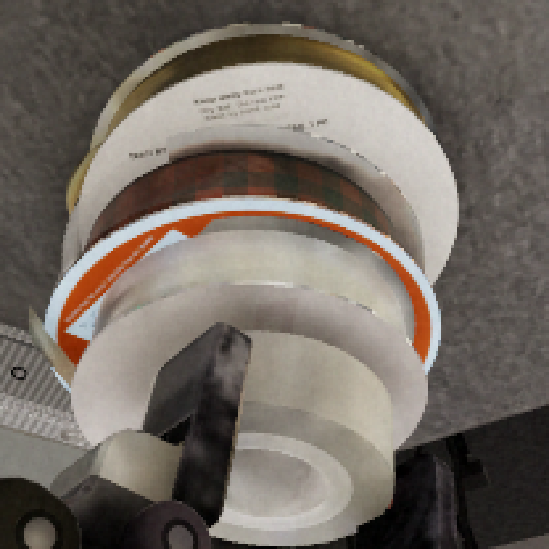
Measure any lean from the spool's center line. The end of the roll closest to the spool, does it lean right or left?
It leans right.
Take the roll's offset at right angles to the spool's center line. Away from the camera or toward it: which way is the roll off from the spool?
toward
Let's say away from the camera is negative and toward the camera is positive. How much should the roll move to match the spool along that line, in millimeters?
-8.3 mm
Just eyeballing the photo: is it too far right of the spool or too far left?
It's too far right.
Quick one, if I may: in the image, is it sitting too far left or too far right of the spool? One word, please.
right
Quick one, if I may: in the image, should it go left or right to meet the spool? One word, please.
left
